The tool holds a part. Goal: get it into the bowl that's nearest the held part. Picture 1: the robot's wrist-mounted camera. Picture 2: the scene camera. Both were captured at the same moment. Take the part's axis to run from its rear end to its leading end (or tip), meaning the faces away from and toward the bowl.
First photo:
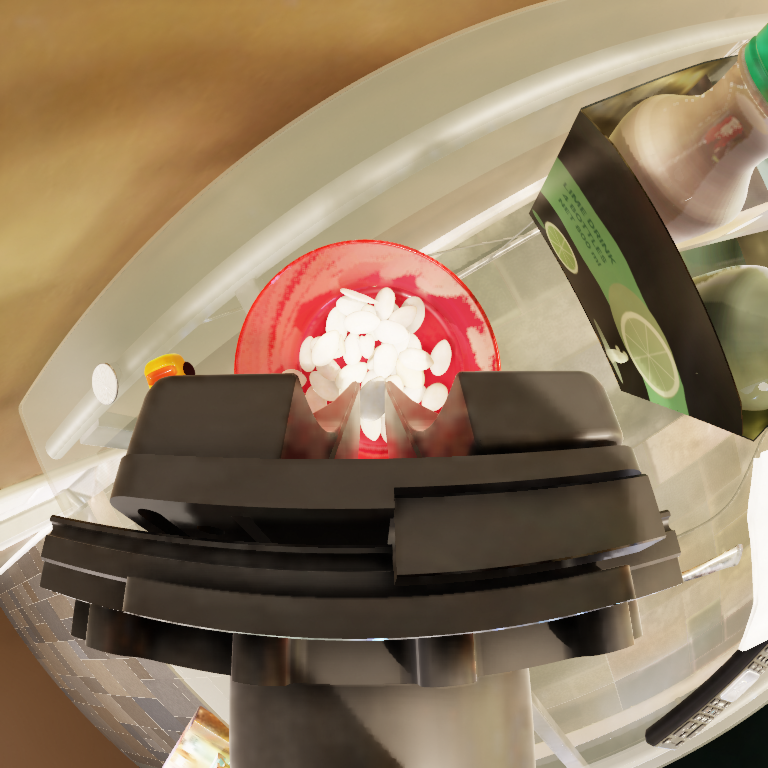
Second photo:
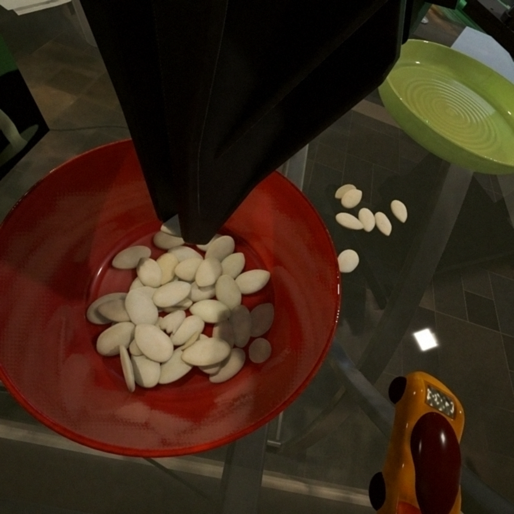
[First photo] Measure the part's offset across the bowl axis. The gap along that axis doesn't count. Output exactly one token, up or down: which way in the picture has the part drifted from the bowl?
down
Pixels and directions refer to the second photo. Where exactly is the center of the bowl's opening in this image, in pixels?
[187, 254]
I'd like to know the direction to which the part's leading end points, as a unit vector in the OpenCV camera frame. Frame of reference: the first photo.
[0.10, -0.16, 0.98]
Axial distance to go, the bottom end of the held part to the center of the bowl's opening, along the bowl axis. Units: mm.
3 mm
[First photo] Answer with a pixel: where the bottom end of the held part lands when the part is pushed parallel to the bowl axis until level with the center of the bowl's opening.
[375, 397]
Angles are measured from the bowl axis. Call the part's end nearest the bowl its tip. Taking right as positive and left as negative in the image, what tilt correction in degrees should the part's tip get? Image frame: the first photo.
4°
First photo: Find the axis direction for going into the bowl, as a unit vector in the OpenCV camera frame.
[0.16, -0.12, 0.98]
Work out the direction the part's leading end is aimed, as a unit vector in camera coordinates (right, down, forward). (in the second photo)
[-0.20, 0.51, 0.83]
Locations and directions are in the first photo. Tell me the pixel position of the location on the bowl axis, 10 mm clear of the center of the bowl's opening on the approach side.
[351, 383]
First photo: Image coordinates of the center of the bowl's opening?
[357, 380]
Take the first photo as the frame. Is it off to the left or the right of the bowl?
right
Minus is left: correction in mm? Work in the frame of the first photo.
-8 mm
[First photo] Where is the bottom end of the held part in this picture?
[373, 398]
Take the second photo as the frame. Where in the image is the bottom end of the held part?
[188, 225]
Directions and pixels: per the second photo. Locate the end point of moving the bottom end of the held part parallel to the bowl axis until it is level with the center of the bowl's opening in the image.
[188, 229]
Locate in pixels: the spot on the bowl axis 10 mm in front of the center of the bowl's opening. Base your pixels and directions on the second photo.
[188, 240]
